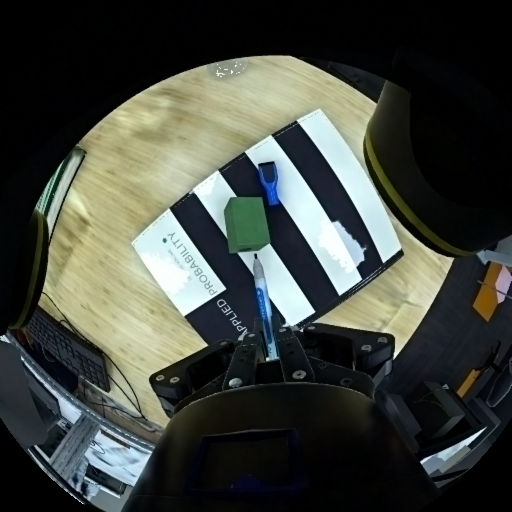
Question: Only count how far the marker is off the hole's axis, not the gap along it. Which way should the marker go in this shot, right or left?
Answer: It should go left.
